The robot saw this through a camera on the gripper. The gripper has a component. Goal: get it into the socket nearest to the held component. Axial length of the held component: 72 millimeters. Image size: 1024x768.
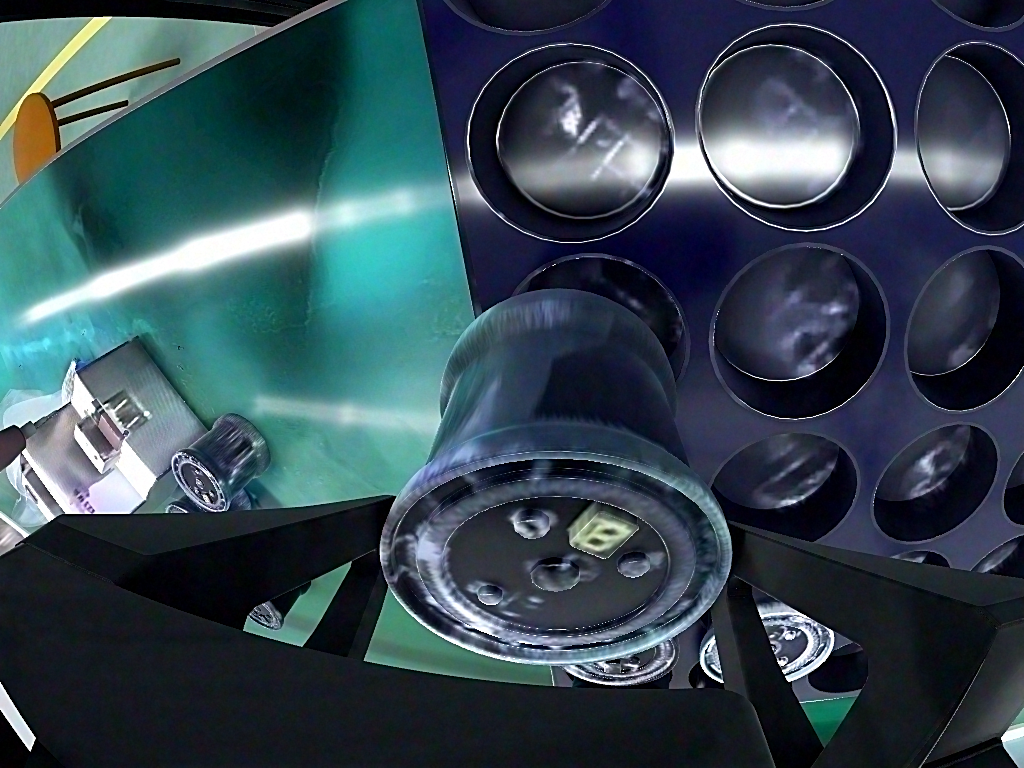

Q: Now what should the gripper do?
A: Swing the component's back end 11° left, pivoting on its leading end. Move the component 5.6 mm right and 2.6 mm away from the camera. Then push it straight in.
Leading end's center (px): (558, 393)
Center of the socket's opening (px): (593, 344)
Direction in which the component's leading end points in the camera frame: [0.08, -0.52, 0.85]
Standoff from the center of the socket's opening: 49.9 mm
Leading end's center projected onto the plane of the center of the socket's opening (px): (582, 333)
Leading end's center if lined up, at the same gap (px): (572, 407)
